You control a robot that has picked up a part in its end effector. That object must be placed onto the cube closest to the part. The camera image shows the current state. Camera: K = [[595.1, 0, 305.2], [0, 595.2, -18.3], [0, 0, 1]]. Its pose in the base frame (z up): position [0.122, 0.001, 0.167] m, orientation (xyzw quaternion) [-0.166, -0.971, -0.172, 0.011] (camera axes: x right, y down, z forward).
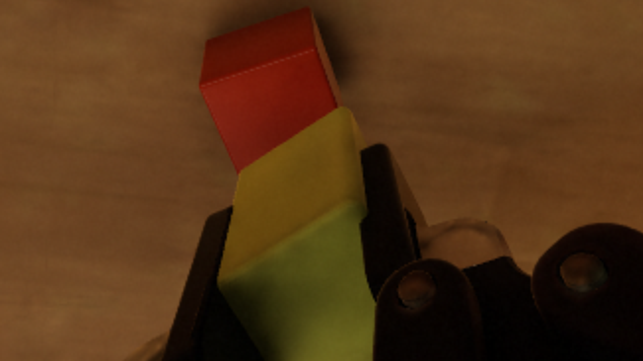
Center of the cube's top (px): (276, 117)
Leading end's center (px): (319, 189)
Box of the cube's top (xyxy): [195, 45, 353, 183]
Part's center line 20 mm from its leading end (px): (320, 251)
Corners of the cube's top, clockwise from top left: (195, 86), (316, 45), (353, 145), (240, 183)
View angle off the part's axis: 33°
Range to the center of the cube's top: 16.3 cm
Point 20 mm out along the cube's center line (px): (279, 163)
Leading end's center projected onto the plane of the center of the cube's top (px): (307, 113)
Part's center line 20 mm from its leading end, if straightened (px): (330, 259)

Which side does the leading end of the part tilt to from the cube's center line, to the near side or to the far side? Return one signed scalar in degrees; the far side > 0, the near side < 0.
6

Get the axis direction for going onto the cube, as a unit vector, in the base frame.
[0.00, 0.00, -1.00]

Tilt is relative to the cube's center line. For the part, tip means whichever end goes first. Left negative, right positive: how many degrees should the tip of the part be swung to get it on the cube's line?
-5°

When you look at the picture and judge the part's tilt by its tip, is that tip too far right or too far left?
The tip is too far right.

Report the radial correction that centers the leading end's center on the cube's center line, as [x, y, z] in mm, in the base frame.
[8.1, -2.0, 0.0]

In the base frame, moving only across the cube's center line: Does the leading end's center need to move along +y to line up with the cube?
No
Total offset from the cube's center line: 8.4 mm
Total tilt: 7°
